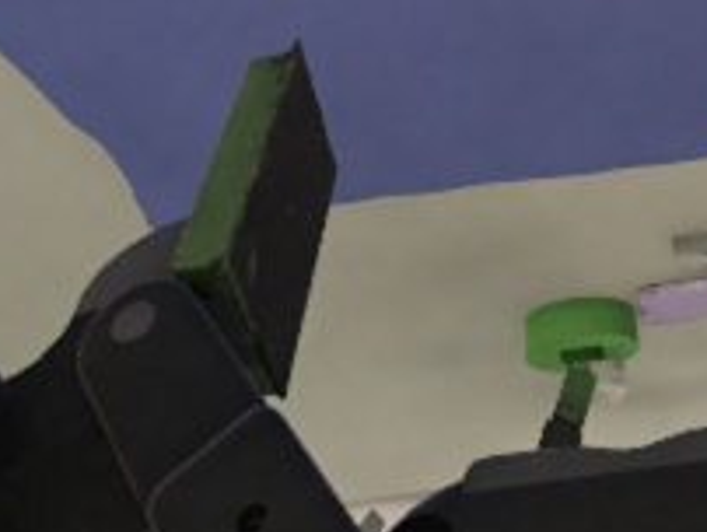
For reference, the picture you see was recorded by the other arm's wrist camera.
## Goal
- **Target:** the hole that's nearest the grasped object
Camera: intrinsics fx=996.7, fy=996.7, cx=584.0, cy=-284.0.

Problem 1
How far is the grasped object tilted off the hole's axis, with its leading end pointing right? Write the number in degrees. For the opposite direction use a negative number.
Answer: -1
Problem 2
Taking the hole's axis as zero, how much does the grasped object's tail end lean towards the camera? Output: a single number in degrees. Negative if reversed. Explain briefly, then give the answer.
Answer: If it were straight, the grasped object would be seen about 75° from end-on
It's seen about 75° from end-on
Its tail end leans 75 - 75 = 0°
So: 0
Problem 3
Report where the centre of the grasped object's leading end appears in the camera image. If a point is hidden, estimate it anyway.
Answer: (600, 367)
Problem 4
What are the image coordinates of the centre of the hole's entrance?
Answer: (582, 354)
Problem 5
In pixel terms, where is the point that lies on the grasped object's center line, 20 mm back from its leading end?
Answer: (603, 397)
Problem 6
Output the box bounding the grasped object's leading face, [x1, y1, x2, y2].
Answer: [577, 360, 623, 374]
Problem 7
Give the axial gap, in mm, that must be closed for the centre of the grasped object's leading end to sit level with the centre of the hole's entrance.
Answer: 8.0 mm
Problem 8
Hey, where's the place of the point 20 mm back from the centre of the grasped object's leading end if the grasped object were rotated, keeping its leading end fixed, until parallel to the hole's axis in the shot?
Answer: (603, 397)
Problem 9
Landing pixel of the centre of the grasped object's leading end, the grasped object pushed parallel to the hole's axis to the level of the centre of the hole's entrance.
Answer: (599, 355)
